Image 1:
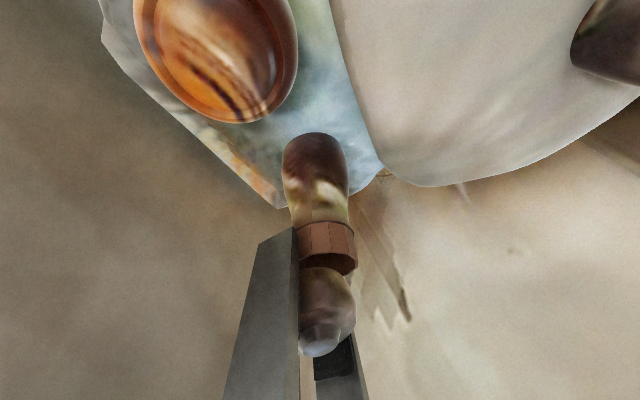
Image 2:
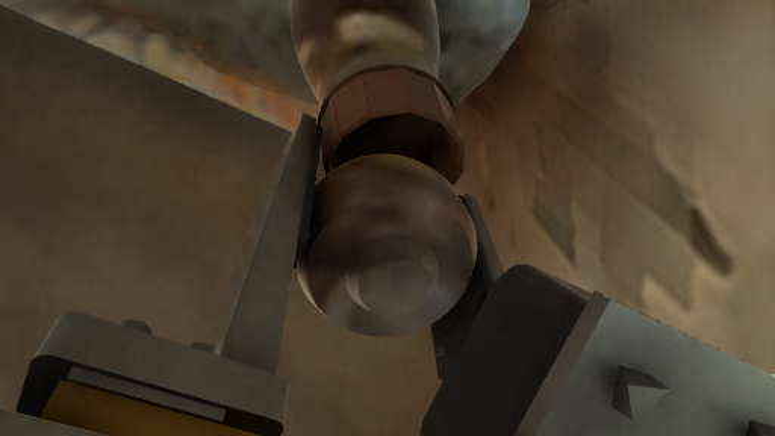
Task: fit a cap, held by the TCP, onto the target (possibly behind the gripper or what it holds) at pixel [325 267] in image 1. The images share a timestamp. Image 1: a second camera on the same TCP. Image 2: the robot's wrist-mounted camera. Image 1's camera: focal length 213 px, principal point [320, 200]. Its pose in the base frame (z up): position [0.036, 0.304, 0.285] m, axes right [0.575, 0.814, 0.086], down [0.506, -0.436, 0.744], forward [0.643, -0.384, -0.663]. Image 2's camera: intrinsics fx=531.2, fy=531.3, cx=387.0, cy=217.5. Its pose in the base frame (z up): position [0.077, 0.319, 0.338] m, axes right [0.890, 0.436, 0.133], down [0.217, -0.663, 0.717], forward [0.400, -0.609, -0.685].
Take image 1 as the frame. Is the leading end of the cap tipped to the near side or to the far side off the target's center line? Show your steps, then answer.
If it were straight, the cap would be seen about 72° from end-on
It's seen about 56° from end-on
Its tail end leans 72 - 56 = 16° to the near side, so its leading end points to the far side
So: Far side
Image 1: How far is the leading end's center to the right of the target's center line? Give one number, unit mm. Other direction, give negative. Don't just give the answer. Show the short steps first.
Leading end at [308, 294], target at [325, 267]
Gap along the axis ≈ 10.7 mm
Pushed straight on, it lands at [307, 274]
Its miss has a component of 17.7 px left
Scale that way ≈ 1.82 px/mm
Offset = 17.7 / 1.82 = 9.7 mm
So: -9.7
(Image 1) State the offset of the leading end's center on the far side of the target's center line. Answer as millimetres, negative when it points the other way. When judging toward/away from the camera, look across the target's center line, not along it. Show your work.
Image 1: leading end at [308, 294], target at [325, 267]
Image 2: leading end at [380, 228], target at [395, 167]
Let g be the gap along the axis, d the offset away from image 1's camera, and s the offset to the right in image 1
s ≈ -9.8 mm
In image 1 it looks 12.3 mm out along the axis: 0.92 g + 0.4 d + 0.02 s = 12.3
In image 2 it looks 14.3 mm out along the axis: 0.66 g + 0.7 d - 0.25 s = 14.3
Solving: g = 10.5 mm, d = 7.0 mm
So: 7.0
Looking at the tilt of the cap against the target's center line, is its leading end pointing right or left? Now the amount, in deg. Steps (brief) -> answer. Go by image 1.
Leading end at [308, 294]
20 mm back along its center line: [317, 332]
If it were straight, that would be at [310, 338]
The difference has a component of 7.1 px right
At about 2.19 px/mm, that's 7.1 / 2.19 = 3.2 mm
Its tail end leans asin(3.2 / 20) = 9° that way, so its leading end points left
So: 9 degrees left
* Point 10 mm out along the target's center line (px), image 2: [400, 194]
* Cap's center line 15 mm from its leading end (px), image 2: [388, 259]
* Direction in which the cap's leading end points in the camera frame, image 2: [-0.13, -0.46, 0.88]
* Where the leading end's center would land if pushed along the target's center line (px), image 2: [375, 199]
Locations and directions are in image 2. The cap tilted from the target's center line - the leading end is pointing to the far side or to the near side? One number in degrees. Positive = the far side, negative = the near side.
19
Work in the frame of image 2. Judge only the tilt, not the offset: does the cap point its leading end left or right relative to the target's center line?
Left
